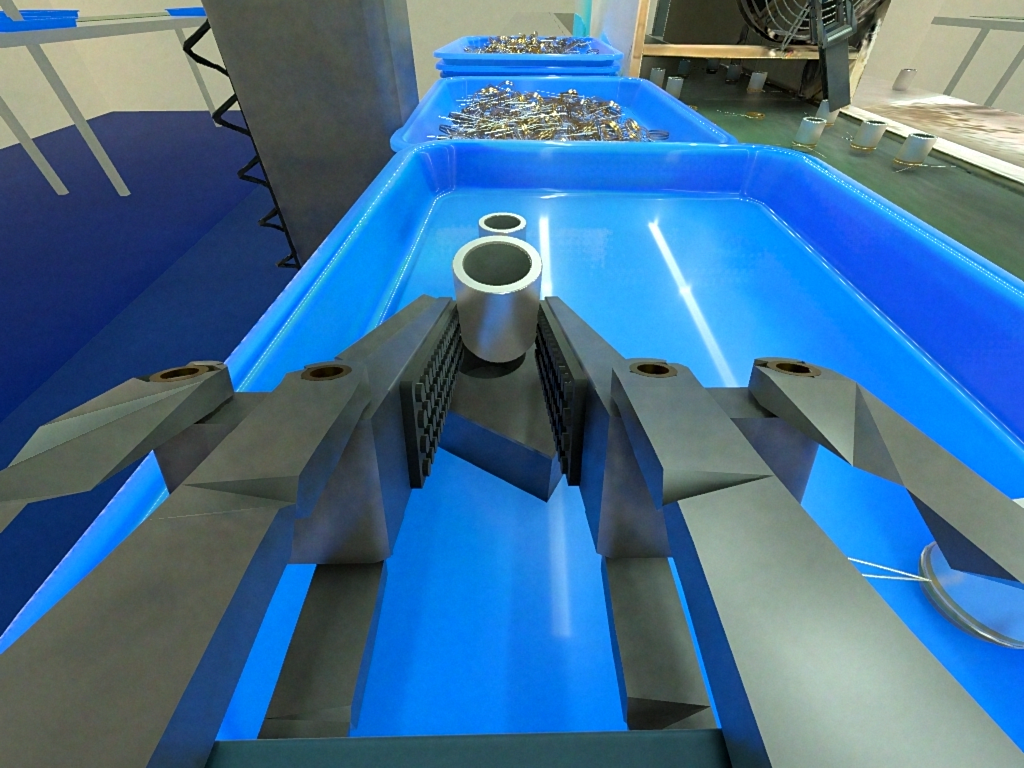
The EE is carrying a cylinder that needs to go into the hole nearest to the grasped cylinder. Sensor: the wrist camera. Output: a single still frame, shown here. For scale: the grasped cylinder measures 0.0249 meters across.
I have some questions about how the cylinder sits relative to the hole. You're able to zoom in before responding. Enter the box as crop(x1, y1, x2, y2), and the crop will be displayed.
crop(410, 210, 630, 430)
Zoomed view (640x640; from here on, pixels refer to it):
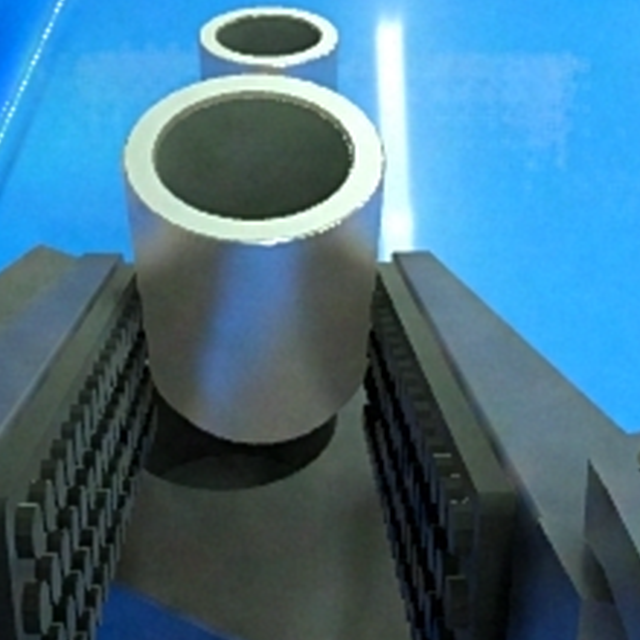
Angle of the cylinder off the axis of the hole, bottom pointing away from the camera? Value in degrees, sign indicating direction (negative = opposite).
10.7
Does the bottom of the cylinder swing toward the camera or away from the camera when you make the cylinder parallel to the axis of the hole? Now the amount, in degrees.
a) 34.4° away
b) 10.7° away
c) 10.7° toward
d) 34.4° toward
c
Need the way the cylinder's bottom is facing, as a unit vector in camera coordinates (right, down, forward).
[-0.01, 0.58, 0.81]
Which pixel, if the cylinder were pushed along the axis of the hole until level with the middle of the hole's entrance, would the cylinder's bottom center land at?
(260, 441)
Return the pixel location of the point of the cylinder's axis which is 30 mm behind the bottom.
(254, 161)
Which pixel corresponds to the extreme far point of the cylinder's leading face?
(256, 307)
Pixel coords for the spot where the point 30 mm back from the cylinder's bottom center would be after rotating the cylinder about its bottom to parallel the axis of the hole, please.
(253, 128)
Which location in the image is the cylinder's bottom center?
(259, 373)
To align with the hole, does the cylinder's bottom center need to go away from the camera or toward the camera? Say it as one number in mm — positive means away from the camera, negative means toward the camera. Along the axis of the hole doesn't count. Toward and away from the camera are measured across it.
5.2
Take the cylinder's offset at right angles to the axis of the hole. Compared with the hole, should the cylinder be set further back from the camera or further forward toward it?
Further back
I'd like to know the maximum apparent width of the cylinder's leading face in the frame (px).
184 px
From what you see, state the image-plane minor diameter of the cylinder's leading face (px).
137 px
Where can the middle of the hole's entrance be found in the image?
(226, 415)
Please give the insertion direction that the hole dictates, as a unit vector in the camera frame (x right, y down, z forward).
[0.00, 0.72, 0.69]
